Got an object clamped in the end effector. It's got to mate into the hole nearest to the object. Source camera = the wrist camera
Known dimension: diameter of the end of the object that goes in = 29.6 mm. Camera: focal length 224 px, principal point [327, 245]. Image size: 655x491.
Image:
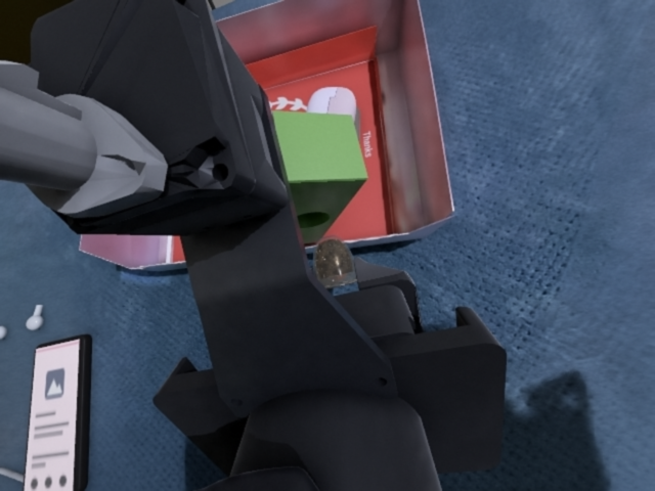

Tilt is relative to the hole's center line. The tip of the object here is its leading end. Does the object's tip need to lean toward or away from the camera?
It needs to lean away from the camera.
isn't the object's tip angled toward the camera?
yes
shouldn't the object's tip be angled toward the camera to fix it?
no
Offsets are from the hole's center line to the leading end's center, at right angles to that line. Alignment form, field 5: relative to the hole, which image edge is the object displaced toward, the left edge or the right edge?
Right edge
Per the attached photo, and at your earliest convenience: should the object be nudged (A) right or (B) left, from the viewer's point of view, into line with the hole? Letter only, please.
B
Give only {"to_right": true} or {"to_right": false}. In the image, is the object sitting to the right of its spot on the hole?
{"to_right": true}
